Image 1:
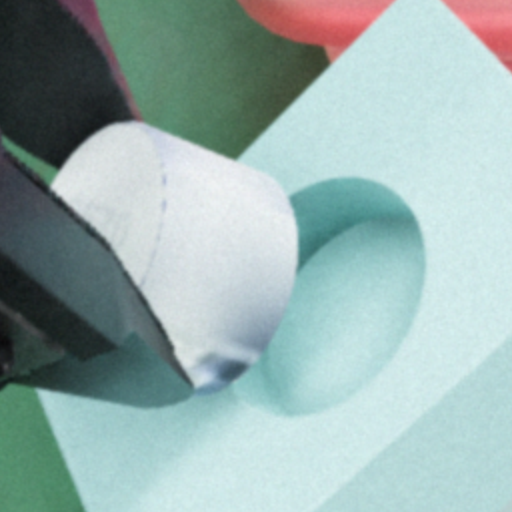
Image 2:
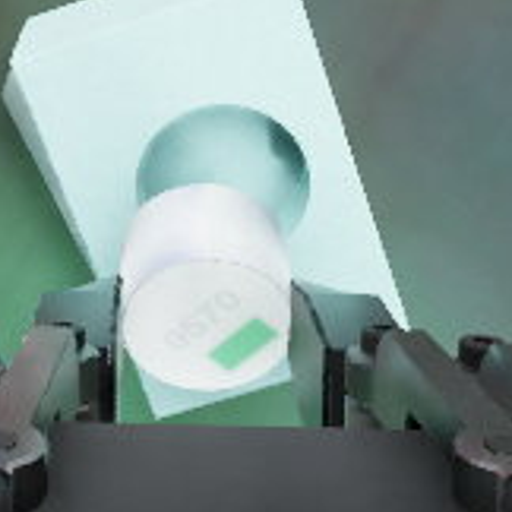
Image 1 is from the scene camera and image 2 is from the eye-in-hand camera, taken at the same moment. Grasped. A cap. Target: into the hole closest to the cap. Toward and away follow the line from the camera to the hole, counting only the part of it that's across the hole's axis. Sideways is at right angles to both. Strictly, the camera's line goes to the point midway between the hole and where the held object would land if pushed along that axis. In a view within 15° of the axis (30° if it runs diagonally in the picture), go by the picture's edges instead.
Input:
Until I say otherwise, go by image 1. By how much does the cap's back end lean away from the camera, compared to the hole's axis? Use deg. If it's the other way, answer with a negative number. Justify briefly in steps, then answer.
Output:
Leading end at (218, 283)
10 mm back along its center line: (160, 261)
If it were straight, that would be at (171, 254)
The difference has a component of 6.1 px farther from the camera
At about 5.01 px/mm, that's 6.1 / 5.01 = 1.2 mm
Its back end leans asin(1.2 / 10) = 7° that way, so its leading end points closer to the camera
=> 7
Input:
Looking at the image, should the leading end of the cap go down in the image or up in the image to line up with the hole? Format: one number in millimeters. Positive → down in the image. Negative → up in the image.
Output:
-5.7
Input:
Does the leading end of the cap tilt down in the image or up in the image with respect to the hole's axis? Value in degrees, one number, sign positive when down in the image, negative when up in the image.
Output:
-9
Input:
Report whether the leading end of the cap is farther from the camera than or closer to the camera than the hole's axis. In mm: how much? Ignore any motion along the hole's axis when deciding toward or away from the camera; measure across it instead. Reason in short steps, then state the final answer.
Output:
Image 1: leading end at (218, 283), hole at (314, 294)
Image 2: leading end at (202, 250), hole at (222, 186)
Let g be the gap along the axis, d the offset away from image 1's camera, and s the offset downward in image 1
s ≈ 5.7 mm
In image 1 it looks 11.7 mm out along the axis: 0.68 g + 0.73 d - 0.02 s = 11.7
In image 2 it looks -5.0 mm across the axis (right is positive): -0.84 d + 0.54 s = -5.0
Solving: g = 7.0 mm, d = 9.6 mm
=> Farther, 9.6 mm
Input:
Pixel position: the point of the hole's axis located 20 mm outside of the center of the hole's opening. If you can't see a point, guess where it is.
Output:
(222, 233)
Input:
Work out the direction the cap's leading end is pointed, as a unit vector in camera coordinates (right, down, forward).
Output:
[0.75, 0.26, 0.61]
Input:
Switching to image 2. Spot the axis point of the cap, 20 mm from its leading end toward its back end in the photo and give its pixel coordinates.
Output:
(206, 321)
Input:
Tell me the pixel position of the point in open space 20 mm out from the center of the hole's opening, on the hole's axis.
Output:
(227, 231)
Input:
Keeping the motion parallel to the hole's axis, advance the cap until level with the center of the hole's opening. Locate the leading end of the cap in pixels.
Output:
(202, 234)
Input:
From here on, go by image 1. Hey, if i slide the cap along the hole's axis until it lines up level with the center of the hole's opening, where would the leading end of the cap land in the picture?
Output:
(249, 302)
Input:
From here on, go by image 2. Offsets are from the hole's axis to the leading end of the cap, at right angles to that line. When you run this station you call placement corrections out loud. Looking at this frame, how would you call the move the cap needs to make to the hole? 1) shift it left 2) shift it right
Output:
2
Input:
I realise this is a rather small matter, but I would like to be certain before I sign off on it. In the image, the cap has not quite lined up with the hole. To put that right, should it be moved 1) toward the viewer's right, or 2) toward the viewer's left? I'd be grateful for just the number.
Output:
1
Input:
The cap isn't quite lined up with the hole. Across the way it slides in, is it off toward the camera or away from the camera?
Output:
away
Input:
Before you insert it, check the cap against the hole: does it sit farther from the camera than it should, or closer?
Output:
Farther
